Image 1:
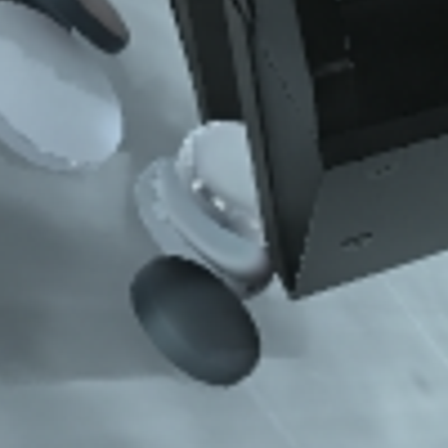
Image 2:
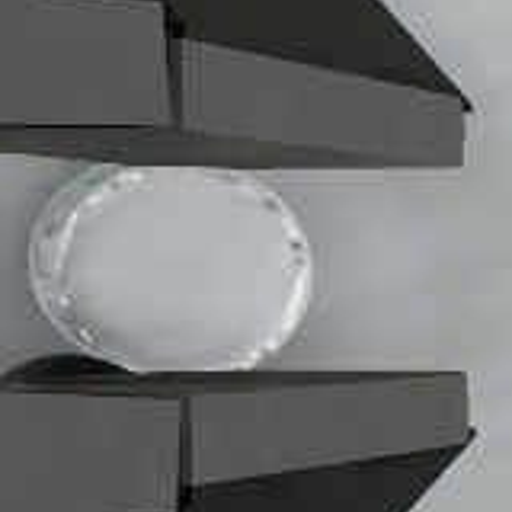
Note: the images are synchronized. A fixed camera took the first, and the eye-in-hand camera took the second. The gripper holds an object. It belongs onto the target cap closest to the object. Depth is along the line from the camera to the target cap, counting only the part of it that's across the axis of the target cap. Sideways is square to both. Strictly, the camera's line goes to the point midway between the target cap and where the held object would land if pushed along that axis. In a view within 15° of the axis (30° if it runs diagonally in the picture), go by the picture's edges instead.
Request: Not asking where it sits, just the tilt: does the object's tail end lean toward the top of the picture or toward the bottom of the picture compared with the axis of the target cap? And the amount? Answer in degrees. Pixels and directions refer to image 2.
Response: up, 6 degrees
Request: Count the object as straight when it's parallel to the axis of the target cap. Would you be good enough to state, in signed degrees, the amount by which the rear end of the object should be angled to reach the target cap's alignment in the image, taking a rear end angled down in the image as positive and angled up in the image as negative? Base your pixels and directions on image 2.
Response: +6°
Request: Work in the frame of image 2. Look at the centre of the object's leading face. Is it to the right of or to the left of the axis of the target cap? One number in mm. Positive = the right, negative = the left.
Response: 0.9
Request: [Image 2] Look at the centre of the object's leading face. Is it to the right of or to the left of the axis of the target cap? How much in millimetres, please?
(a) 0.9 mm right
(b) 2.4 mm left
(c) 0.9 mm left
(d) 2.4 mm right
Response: a
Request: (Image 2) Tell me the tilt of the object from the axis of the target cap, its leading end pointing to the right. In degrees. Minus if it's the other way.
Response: 17
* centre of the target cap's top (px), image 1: (218, 219)
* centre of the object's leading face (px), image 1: (256, 191)
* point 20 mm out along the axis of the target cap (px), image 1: (338, 113)
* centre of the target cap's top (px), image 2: (161, 265)
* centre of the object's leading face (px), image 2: (189, 270)
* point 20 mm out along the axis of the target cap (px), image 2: (224, 290)
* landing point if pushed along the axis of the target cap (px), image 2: (171, 264)
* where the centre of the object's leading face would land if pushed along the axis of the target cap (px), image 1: (223, 221)
